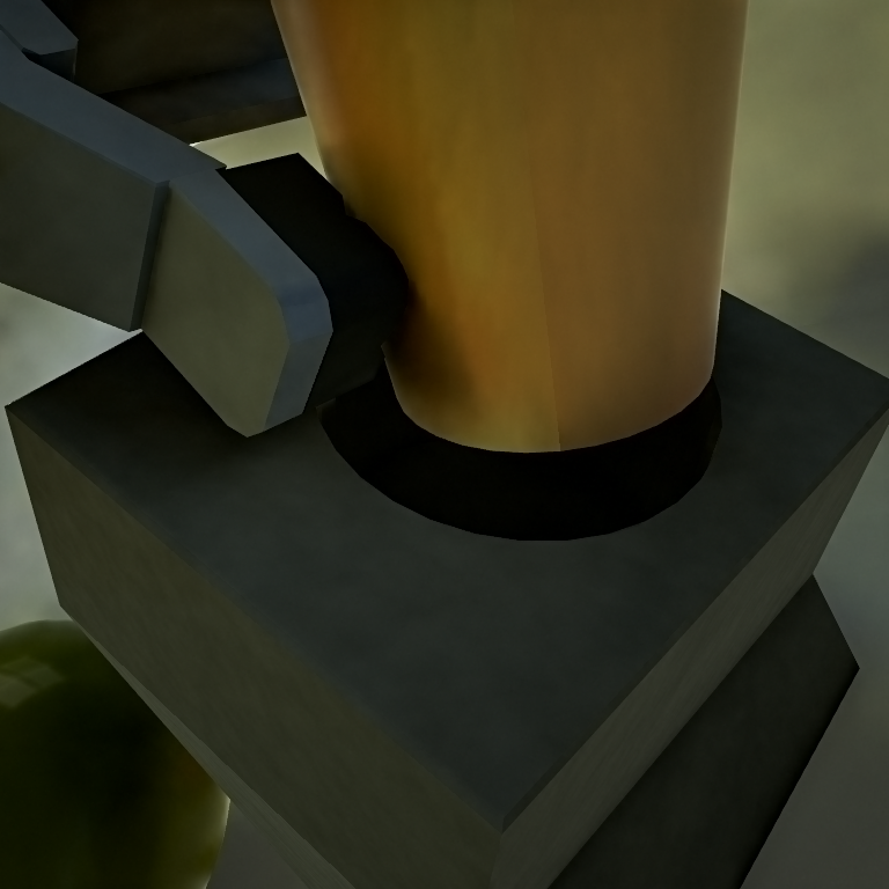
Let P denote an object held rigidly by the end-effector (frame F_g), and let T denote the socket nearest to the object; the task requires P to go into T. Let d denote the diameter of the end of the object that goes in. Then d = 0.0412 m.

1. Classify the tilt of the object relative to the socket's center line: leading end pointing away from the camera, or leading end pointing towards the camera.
Towards
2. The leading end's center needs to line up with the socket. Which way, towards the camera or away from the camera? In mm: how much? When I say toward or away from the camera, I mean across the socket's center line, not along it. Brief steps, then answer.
Leading end at (551, 366), socket at (517, 382)
Gap along the axis ≈ 5.5 mm
Pushed straight in, it lands at (544, 402)
Its miss has a component of 15.1 px towards the camera
Scale that way ≈ 5.89 px/mm
Offset = 15.1 / 5.89 = 2.6 mm
Answer: 2.6 mm away
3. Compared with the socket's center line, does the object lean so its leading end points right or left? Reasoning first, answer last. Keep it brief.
Leading end at (551, 366)
30 mm back along its center line: (523, 89)
If it were straight, that would be at (600, 117)
The difference has a component of 81.3 px left
At about 10.8 px/mm, that's 81.3 / 10.8 = 7.5 mm
Its back end leans asin(7.5 / 30) = 14° that way, so its leading end points right
Answer: Right
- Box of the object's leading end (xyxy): [395, 297, 713, 452]
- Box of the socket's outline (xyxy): [313, 260, 720, 540]
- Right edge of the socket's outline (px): (722, 419)
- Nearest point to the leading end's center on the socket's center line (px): (524, 346)
